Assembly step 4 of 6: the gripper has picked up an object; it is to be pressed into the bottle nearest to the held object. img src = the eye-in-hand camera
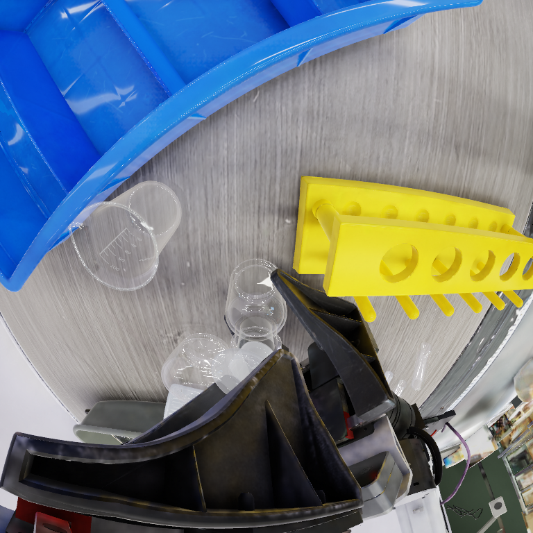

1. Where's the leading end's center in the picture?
[258, 356]

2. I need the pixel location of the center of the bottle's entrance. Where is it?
[255, 348]

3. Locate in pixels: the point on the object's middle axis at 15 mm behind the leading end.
[248, 372]

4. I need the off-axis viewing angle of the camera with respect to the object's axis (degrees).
43.5 degrees

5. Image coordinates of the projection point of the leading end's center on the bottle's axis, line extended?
[255, 364]

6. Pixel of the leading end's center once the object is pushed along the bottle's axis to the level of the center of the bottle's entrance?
[258, 340]

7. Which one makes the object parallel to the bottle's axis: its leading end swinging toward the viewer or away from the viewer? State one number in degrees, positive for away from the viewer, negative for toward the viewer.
-10.6

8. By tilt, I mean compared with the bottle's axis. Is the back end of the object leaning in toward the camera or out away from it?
toward

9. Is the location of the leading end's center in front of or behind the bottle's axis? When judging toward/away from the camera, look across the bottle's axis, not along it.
in front

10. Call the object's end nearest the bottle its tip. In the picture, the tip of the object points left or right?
right

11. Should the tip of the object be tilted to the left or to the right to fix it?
The tip should be tilted to the left.
